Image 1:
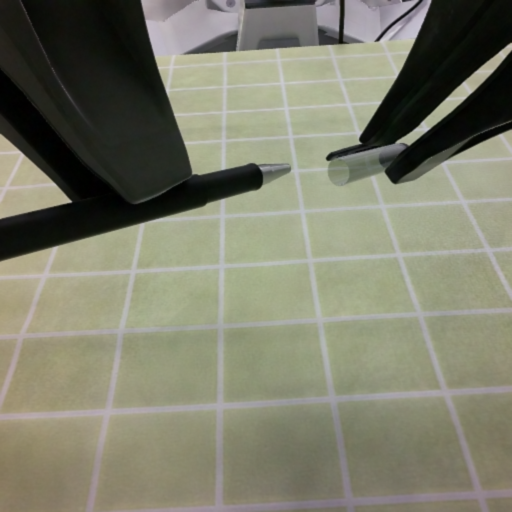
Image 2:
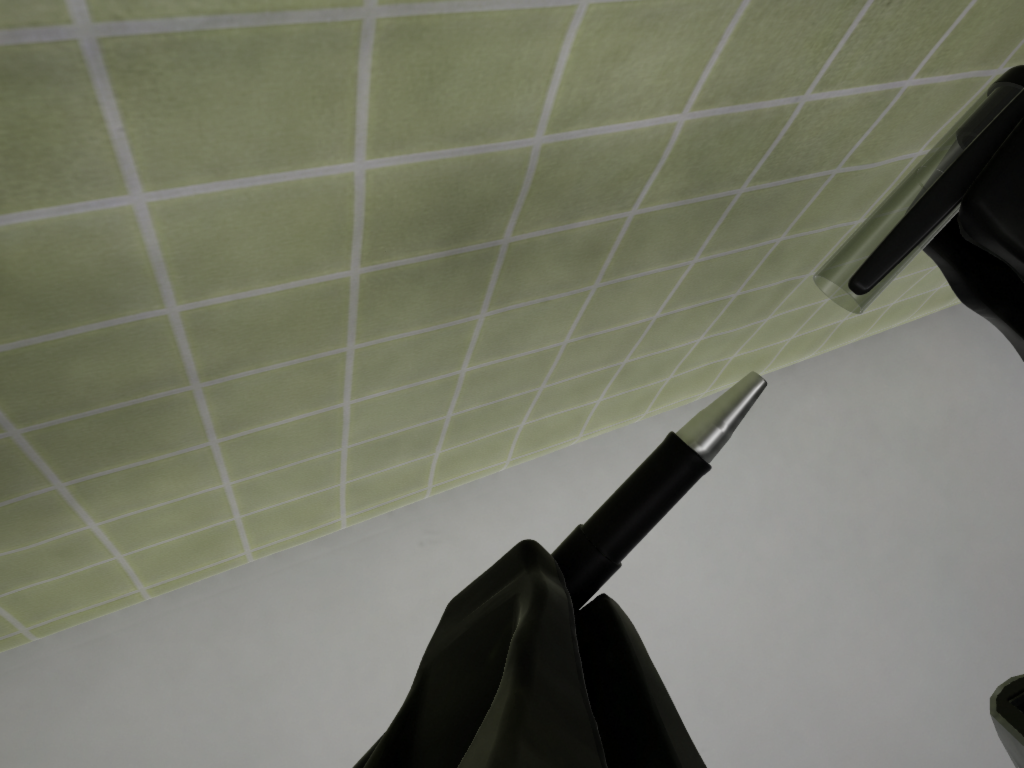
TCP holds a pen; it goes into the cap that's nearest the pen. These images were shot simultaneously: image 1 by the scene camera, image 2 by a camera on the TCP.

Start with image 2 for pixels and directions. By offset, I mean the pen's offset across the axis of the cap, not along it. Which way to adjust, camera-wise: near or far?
Far.
